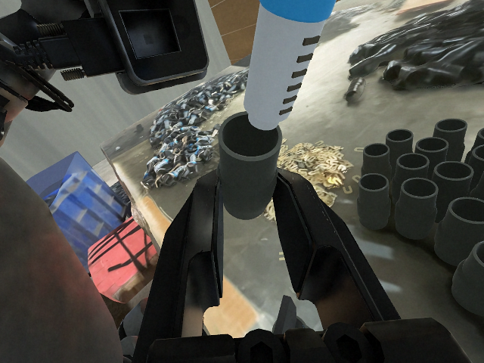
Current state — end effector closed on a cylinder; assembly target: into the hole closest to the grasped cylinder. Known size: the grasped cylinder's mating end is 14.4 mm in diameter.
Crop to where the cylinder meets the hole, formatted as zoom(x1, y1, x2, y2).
zoom(140, 0, 380, 240)
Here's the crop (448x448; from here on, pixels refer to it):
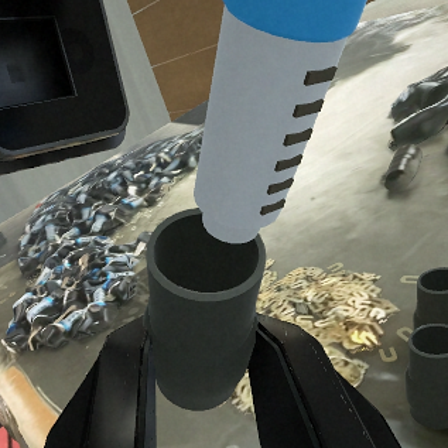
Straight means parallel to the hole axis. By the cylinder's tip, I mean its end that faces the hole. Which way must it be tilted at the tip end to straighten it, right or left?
right
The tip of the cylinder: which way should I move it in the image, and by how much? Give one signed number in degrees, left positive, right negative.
-6°
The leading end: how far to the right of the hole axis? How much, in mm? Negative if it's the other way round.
4
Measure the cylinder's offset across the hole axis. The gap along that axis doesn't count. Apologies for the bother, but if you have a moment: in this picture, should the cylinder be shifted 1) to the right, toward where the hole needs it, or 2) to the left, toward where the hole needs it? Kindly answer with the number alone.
2
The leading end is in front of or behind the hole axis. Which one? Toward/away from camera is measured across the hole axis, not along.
Behind
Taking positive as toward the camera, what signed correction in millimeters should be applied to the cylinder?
+5 mm
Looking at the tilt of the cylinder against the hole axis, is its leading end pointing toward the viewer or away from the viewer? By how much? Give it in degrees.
Toward, 5°
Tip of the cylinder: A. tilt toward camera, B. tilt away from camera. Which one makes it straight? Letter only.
B
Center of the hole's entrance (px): (206, 248)
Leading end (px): (230, 223)
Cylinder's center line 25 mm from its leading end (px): (274, 63)
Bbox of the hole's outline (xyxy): [152, 210, 259, 291]
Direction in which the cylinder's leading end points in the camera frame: [-0.14, 0.56, 0.82]
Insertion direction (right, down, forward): [-0.03, 0.50, 0.86]
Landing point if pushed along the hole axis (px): (229, 231)
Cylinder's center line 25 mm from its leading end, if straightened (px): (253, 69)
